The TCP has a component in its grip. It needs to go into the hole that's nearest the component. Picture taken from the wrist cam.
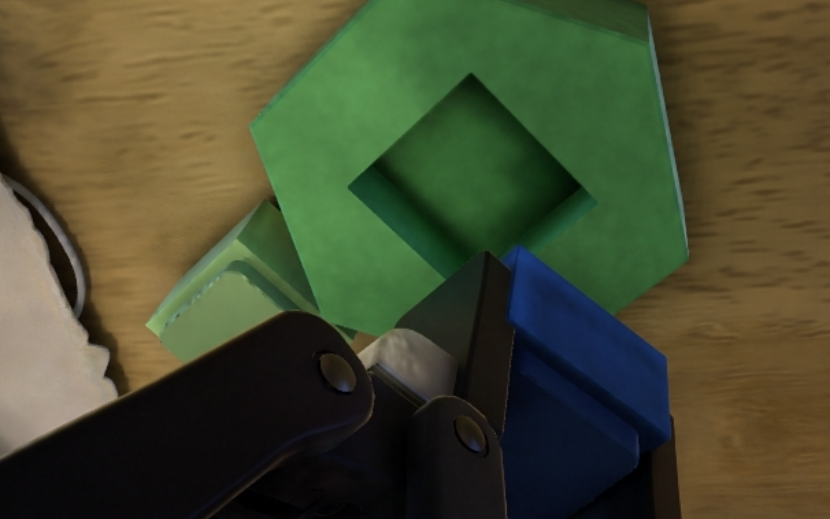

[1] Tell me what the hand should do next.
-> Swing the component's rear end 5 deg to the near side, pivoting on its leading end. Turn it 5 deg clockwise, as seen from its rear end. Shift the component 15.8 mm left and 12.2 mm to the near side. Then guide it straight in.
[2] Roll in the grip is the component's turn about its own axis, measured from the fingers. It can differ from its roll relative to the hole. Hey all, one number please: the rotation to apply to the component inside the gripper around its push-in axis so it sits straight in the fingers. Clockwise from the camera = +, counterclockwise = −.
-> 5°
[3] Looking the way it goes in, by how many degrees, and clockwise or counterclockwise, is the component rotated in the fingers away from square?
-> It's rotated 5° counterclockwise away from square.
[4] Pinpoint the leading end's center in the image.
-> (529, 358)
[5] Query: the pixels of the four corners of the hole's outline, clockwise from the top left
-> (346, 187), (471, 71), (599, 203), (472, 304)
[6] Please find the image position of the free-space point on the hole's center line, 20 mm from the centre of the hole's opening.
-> (456, 245)
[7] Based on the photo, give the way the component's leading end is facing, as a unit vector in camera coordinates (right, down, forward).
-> [0.08, -0.57, 0.82]
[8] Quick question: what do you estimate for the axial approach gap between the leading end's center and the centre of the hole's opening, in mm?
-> 30.2 mm
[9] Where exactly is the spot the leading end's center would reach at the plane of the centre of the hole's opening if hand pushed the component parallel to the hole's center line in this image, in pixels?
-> (542, 269)
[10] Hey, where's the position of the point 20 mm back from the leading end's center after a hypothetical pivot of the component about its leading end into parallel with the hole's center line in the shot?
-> (519, 433)
